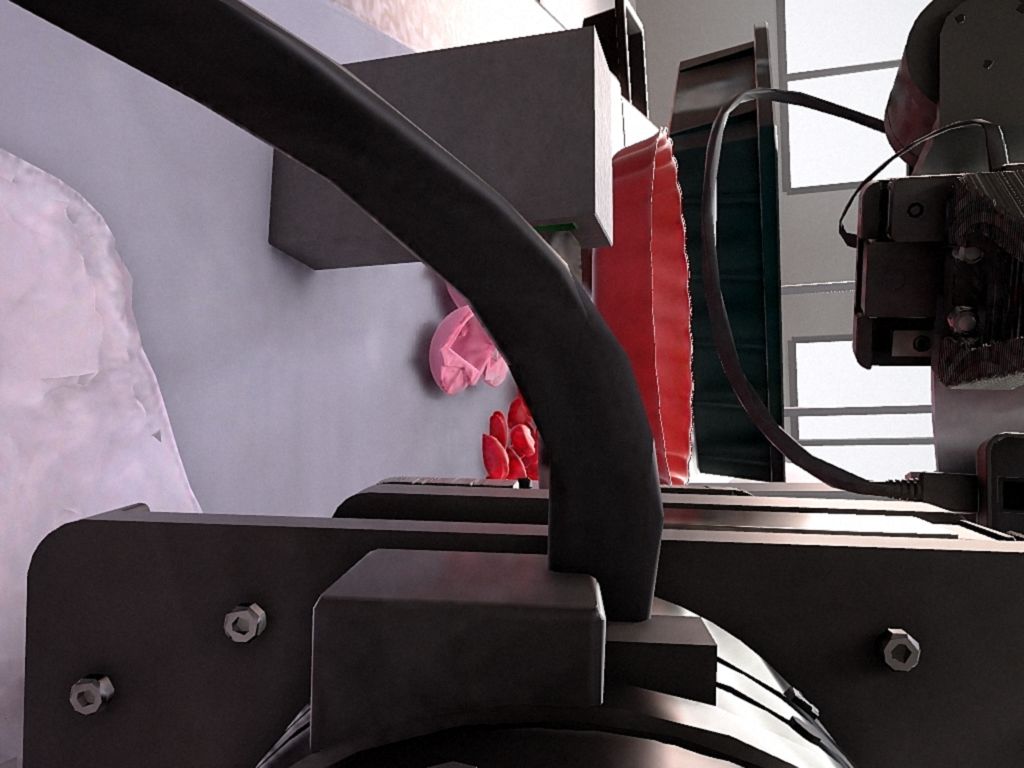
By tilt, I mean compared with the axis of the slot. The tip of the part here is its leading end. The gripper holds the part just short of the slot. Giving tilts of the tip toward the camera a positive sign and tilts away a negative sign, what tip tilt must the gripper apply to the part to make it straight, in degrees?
-8°
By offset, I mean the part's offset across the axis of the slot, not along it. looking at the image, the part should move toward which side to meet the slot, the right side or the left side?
the left side
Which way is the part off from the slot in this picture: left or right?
right
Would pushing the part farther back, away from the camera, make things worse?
Yes
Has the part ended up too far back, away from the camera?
Yes
